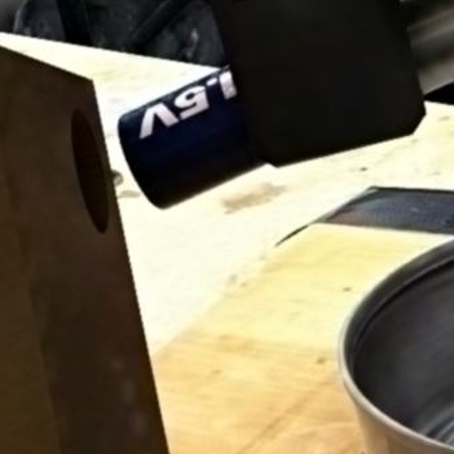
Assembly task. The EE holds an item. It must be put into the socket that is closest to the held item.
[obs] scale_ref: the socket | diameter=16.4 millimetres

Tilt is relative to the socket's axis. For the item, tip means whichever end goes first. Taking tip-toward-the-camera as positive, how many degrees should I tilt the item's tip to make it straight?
6 degrees
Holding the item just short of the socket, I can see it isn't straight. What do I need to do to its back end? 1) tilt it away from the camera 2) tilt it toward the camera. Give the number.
1
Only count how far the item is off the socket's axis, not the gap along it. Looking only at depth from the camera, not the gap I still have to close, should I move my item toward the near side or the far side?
Toward the near side.
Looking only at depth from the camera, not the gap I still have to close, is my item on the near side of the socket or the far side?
It's on the far side.
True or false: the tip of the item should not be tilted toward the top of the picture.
False
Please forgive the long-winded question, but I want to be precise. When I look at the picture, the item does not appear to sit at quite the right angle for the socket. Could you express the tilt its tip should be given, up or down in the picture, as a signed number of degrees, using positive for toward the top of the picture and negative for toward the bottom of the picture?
+12°
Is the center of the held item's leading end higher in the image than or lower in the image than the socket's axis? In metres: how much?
0.0005 m lower
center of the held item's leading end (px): (140, 164)
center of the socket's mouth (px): (90, 170)
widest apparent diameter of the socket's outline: 128 px
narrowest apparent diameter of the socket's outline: 27 px
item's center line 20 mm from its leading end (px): (275, 102)
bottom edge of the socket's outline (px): (104, 233)
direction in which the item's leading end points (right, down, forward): [-0.89, 0.40, 0.20]
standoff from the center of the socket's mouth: 0.0053 m
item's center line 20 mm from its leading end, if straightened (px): (287, 133)
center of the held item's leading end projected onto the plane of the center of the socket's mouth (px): (102, 172)
